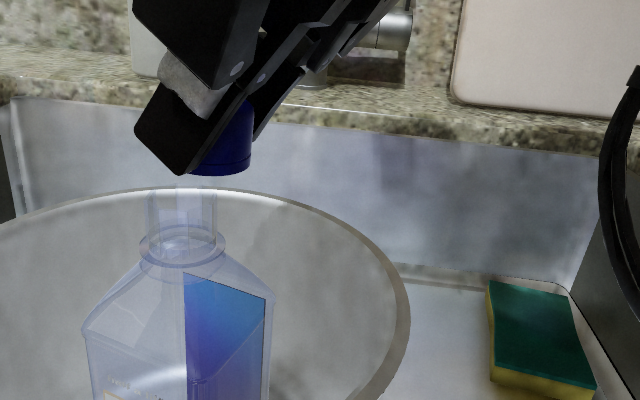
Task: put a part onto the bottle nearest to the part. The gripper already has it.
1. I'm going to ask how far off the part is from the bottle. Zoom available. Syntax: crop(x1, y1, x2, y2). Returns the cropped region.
crop(80, 70, 300, 290)
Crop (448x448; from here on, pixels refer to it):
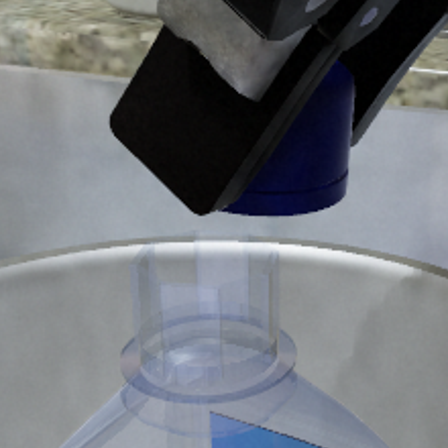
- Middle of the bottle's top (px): [206, 257]
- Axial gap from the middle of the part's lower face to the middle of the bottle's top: 14.4 mm
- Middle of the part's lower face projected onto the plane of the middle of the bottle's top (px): [257, 254]
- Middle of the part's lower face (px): [257, 180]
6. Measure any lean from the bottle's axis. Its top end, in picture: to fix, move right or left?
left
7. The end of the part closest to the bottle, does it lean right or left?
It leans left.
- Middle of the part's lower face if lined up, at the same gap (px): [203, 182]
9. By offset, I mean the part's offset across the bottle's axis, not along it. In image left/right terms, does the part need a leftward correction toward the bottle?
Yes
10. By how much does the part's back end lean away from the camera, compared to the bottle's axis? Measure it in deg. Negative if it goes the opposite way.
-1.3
